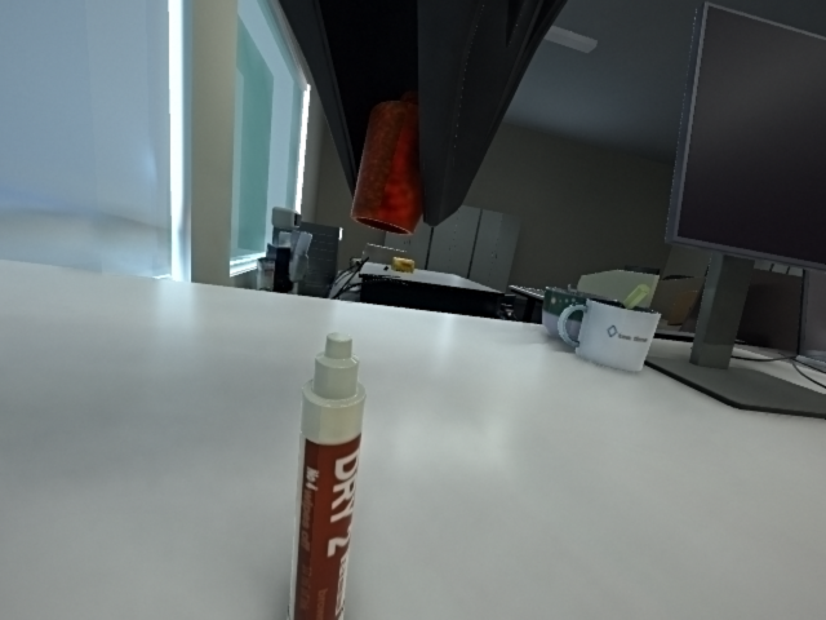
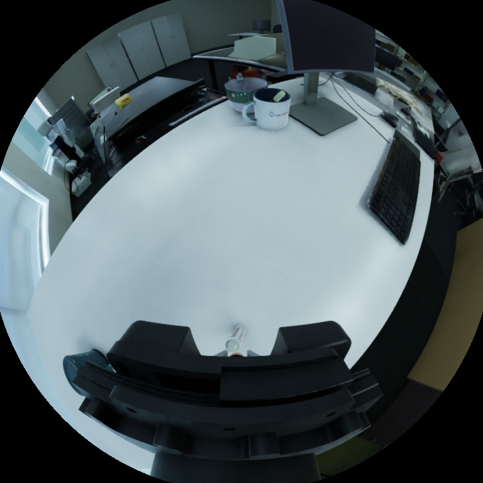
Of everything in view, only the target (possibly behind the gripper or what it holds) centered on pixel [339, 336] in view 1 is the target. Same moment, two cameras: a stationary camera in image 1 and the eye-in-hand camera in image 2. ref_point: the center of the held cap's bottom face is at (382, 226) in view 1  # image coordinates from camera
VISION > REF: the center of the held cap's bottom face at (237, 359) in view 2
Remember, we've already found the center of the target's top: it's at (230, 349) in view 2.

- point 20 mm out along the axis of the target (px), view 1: (348, 260)
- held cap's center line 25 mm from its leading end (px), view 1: (410, 111)
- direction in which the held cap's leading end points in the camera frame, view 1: [-0.25, 0.96, 0.11]
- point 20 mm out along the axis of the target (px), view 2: (228, 355)
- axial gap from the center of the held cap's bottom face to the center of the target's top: 29 mm
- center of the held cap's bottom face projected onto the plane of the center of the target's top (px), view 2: (239, 350)
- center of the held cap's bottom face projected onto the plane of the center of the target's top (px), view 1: (366, 348)
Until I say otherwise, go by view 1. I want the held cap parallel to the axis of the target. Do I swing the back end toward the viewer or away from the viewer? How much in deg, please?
toward, 5 degrees
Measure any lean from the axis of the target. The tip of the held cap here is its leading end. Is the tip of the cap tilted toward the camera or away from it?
toward
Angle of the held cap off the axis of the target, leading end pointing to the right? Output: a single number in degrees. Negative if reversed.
-6
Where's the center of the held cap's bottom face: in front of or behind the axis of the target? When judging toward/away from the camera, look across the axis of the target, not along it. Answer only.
in front
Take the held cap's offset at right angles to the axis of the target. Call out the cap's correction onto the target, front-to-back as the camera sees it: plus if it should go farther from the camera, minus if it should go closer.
+7 mm
